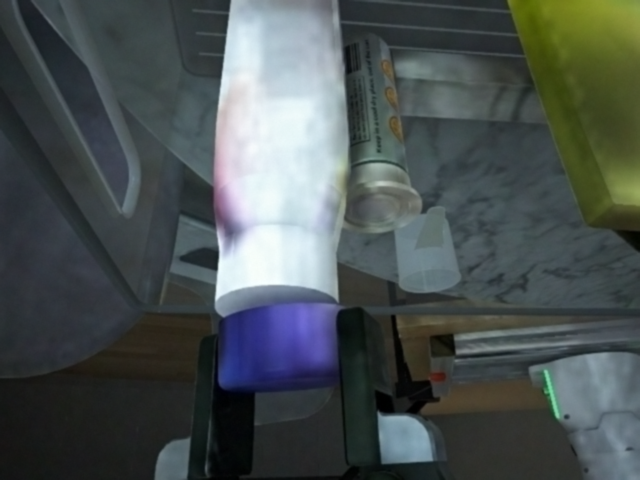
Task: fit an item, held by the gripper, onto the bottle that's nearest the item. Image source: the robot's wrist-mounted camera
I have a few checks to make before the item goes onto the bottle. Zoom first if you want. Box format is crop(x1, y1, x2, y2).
crop(140, 250, 370, 480)
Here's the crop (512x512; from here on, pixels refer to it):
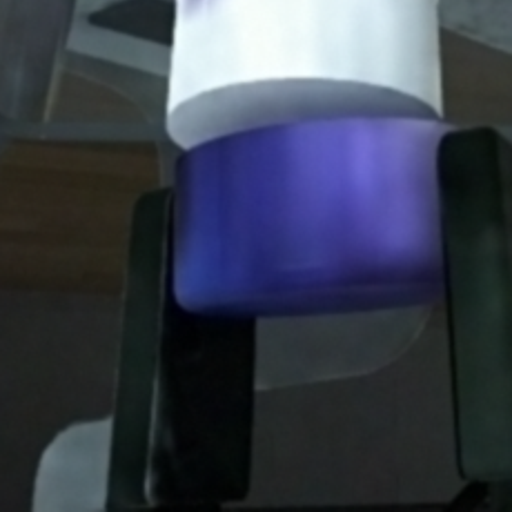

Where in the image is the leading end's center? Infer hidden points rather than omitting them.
(329, 155)

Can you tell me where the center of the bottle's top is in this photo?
(306, 131)

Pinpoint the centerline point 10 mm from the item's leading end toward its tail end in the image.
(333, 233)

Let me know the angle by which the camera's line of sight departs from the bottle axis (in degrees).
70

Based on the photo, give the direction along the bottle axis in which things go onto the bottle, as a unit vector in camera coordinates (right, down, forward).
[-0.03, -0.88, 0.48]

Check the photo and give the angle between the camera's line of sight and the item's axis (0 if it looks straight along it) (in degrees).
77

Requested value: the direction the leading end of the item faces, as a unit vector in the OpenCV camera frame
[-0.08, -0.92, 0.39]

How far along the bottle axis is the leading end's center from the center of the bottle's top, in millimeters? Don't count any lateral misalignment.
3.2 mm

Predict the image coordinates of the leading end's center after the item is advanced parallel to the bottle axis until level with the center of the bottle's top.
(329, 132)

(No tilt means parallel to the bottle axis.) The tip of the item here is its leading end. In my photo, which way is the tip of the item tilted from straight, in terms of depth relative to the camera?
Toward the camera

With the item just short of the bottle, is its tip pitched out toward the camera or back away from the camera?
Out toward the camera

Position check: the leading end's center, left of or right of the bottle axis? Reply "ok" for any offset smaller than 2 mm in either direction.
Right

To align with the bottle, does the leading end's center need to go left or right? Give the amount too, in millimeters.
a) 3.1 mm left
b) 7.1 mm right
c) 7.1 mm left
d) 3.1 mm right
a

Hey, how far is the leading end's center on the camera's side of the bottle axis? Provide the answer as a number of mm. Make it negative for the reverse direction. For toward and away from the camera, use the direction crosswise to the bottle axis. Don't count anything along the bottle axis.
-0.5

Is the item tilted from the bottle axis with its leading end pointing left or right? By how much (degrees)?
3 degrees left

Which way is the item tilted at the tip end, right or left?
Left

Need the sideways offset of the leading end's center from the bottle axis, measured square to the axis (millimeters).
3.1
